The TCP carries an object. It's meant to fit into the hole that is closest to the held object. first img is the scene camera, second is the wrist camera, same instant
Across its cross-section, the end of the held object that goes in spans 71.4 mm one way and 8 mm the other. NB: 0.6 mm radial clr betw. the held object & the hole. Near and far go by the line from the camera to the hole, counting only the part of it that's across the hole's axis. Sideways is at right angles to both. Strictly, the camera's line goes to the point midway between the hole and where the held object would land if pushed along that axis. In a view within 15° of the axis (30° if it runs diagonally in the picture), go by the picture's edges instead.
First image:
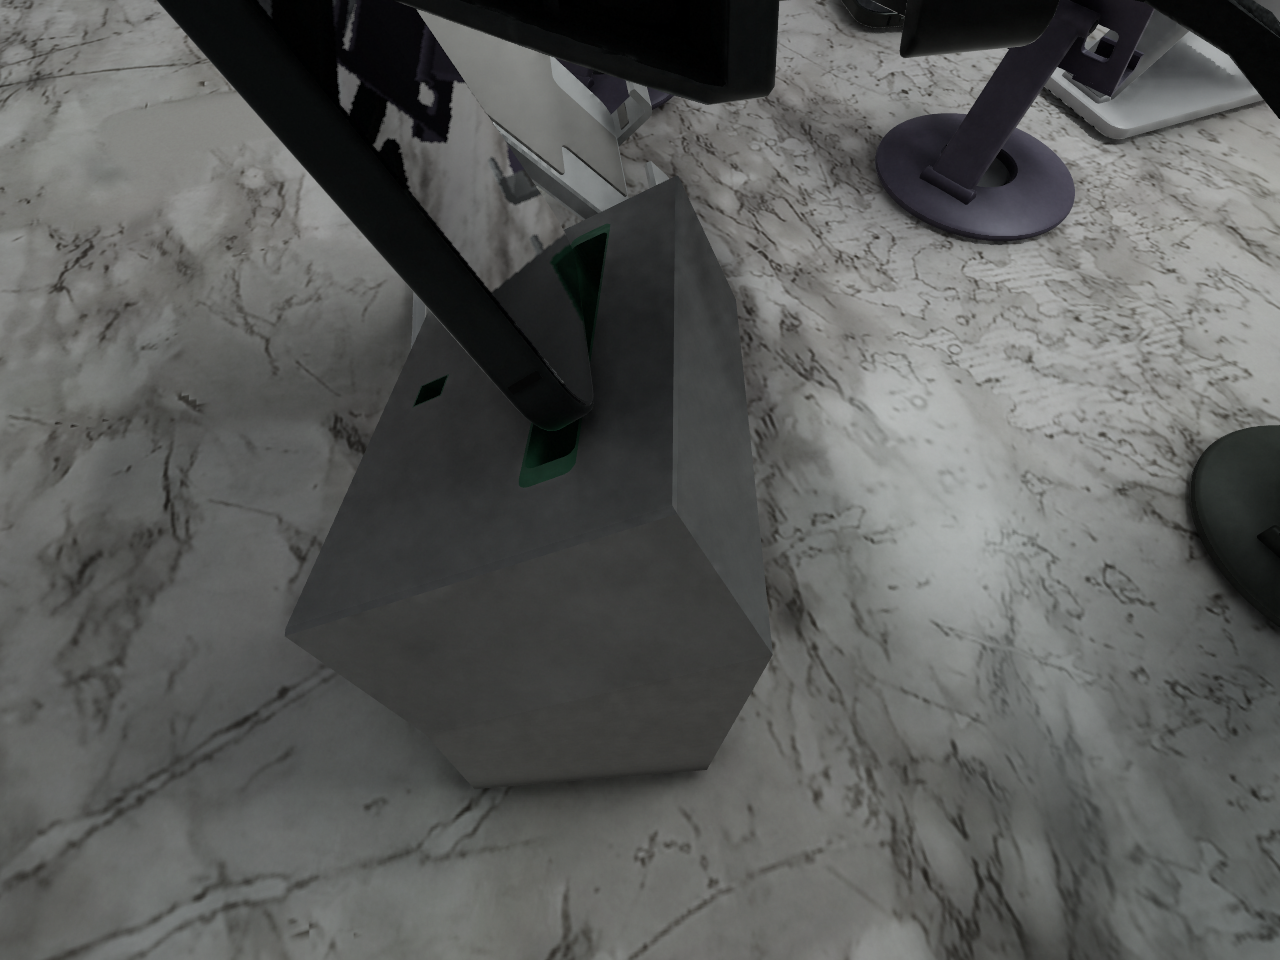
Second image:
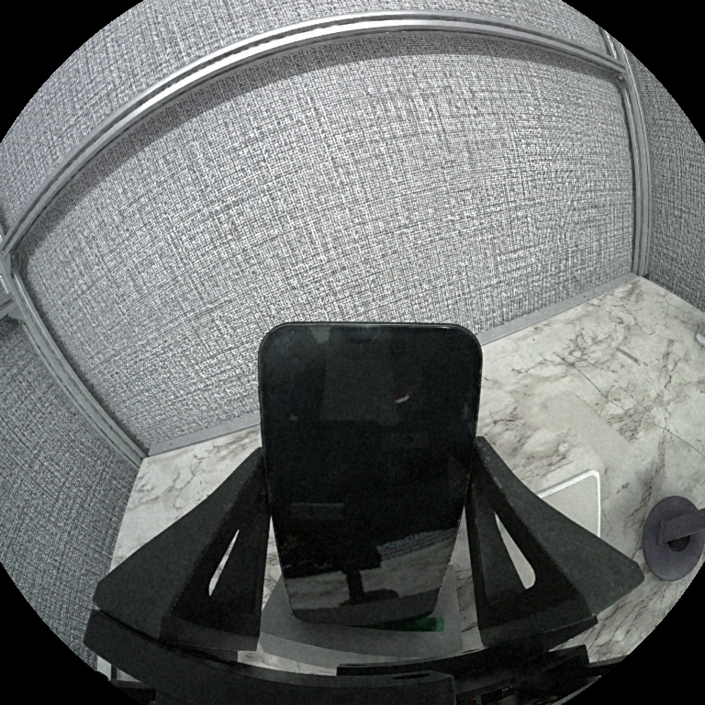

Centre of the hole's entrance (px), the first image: (572, 329)
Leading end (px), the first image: (570, 332)
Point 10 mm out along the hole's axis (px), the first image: (544, 286)
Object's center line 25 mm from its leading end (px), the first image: (485, 220)
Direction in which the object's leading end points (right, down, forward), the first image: [0.50, 0.62, 0.61]
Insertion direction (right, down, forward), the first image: [0.45, 0.65, 0.61]
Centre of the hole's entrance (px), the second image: (366, 621)
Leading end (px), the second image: (363, 620)
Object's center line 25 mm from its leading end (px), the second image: (364, 595)
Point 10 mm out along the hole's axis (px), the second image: (367, 613)
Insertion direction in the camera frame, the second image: [-0.01, 0.99, 0.14]
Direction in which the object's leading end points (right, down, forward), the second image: [-0.01, 1.00, 0.08]
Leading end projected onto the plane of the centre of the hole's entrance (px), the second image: (362, 621)
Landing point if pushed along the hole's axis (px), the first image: (571, 335)

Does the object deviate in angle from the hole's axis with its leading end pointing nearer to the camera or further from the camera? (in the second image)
Nearer

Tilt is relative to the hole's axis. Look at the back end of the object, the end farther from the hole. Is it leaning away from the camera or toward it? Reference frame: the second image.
Away

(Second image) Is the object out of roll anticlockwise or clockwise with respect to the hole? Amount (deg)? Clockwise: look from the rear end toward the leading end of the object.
10° anticlockwise

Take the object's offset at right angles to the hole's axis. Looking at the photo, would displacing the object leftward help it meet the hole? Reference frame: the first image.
No

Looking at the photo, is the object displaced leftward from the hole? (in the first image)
Yes
